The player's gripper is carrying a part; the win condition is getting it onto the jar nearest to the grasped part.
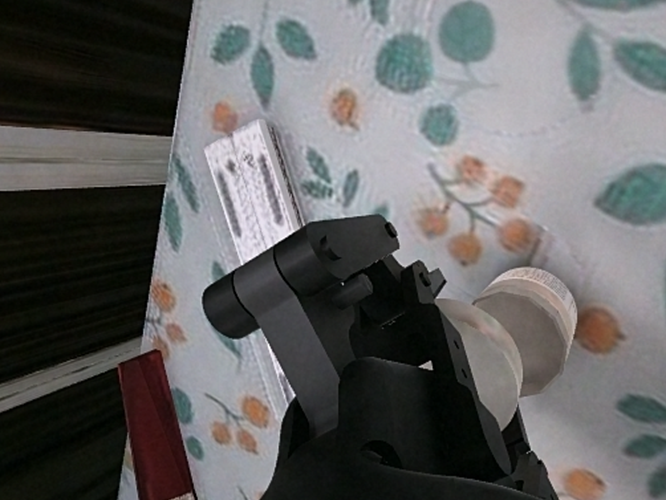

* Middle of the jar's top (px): (508, 345)
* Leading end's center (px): (449, 363)
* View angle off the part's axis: 37.5°
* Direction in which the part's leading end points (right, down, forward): [0.30, -0.32, 0.90]
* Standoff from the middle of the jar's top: 31.5 mm
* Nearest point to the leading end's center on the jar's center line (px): (489, 378)
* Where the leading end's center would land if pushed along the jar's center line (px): (474, 333)
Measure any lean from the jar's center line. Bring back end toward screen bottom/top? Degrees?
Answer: Toward screen top, 8.2°
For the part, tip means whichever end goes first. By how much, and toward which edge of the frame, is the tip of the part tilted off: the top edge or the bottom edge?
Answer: 8.2° toward the top edge
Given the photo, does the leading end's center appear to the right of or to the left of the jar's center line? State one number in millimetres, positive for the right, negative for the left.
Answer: -15.6
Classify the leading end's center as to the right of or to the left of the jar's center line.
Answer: Left
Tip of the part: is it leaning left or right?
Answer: Left.
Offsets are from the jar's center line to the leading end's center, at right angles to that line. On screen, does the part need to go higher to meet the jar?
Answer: No
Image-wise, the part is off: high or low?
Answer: High
